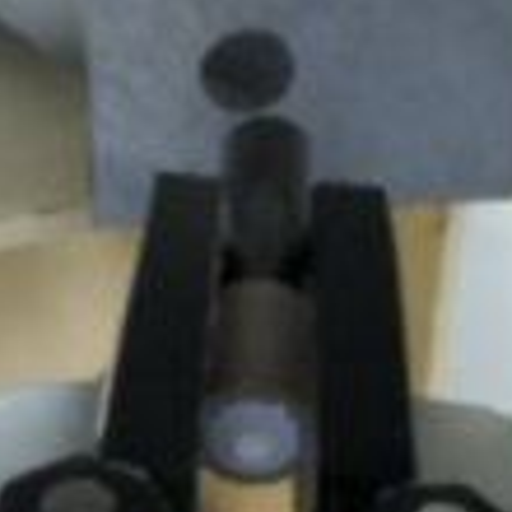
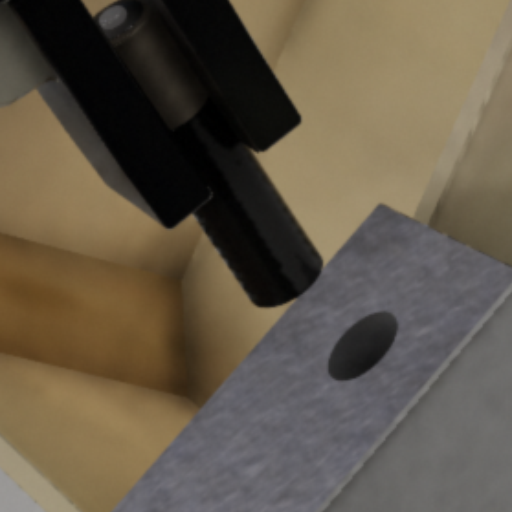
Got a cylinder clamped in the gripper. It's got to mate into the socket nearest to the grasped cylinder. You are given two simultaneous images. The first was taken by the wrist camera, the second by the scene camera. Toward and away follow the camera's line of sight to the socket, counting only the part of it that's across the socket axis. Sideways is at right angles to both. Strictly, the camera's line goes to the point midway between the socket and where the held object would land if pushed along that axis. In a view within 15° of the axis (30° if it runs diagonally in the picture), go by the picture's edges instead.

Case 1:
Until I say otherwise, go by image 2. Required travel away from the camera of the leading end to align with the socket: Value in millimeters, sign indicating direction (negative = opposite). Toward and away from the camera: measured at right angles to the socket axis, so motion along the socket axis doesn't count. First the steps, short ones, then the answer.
Image 2: leading end at [287, 280], socket at [362, 346]
Image 1: leading end at [266, 156], socket at [247, 72]
Let g be the gap along the axis, d the offset away from image 2's camera, and s the offset downward in image 2
s ≈ 0.8 mm
In image 2 it looks 12.7 mm out along the axis: 0.86 g + 0.51 d = 12.7
In image 1 it looks 9.4 mm out along the axis: 0.52 g + 0.79 d + 0.32 s = 9.4
Solving: g = 13.0 mm, d = 3.0 mm
So: -3.0
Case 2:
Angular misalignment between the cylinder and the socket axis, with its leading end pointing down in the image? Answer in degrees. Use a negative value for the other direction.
10
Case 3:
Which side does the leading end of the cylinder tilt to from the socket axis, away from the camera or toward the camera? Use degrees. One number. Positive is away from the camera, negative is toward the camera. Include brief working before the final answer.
If it were straight, the cylinder would be seen about 61° from end-on
It's seen about 60° from end-on
Its back end leans 61 - 60 = 1° toward the camera, so its leading end points away from the camera
So: 1
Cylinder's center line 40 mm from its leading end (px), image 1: [254, 408]
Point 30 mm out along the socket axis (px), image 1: [289, 227]
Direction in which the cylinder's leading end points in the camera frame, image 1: [0.02, -0.39, 0.92]
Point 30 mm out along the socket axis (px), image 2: [214, 199]
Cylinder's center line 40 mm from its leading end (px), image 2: [129, 42]
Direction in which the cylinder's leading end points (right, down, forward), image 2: [0.43, 0.72, 0.55]
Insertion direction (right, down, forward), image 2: [0.57, 0.61, 0.55]
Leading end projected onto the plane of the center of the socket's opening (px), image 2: [349, 341]
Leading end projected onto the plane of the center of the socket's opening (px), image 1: [250, 95]
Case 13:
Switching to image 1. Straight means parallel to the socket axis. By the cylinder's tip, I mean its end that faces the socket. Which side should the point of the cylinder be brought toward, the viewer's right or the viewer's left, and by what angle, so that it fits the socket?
The viewer's left, 9°
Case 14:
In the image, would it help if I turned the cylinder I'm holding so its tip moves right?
No
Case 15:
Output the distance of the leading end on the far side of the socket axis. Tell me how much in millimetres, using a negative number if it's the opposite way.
3.2
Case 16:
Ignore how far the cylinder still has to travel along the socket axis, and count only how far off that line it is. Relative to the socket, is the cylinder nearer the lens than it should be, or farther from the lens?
Farther
